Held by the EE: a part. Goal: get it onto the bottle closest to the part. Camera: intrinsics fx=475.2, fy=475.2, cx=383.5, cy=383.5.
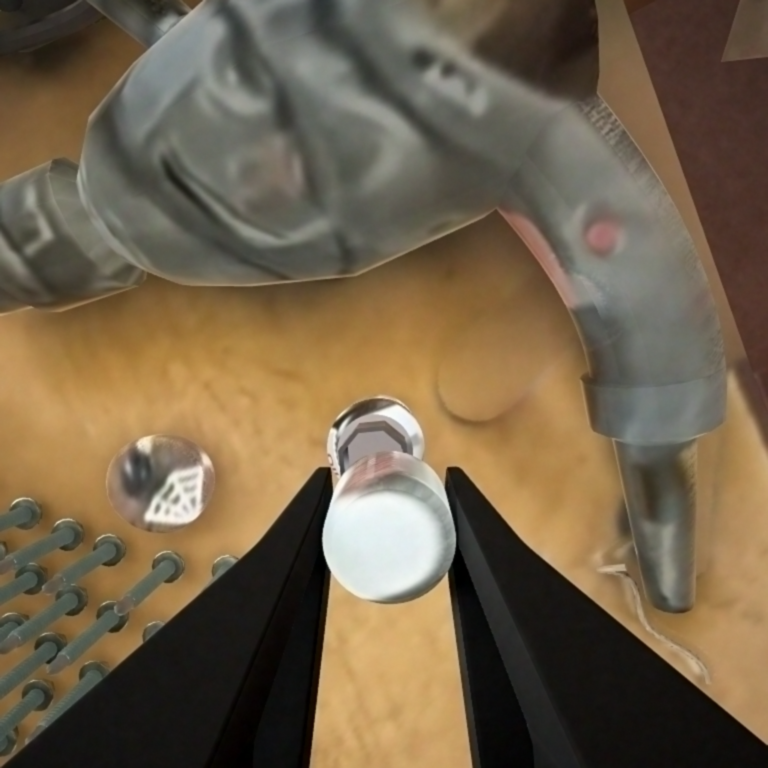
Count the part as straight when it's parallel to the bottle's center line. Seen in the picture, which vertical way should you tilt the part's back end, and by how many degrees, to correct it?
Up, 4°
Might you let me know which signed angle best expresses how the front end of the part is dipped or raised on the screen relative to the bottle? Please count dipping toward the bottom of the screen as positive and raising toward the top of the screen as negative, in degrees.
-4°
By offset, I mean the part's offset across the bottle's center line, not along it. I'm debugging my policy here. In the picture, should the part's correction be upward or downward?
Upward
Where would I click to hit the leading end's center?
[389, 507]
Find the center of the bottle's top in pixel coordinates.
[373, 461]
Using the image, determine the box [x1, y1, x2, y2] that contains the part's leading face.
[332, 450, 447, 562]
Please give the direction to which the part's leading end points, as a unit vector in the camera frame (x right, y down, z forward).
[0.02, -0.09, 1.00]
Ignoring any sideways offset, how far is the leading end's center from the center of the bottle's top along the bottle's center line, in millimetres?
Can't tell exactly when looking along the axis: probably 25 to 40 mm. A side view would settle it.
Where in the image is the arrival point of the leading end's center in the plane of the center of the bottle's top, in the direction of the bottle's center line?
[389, 479]
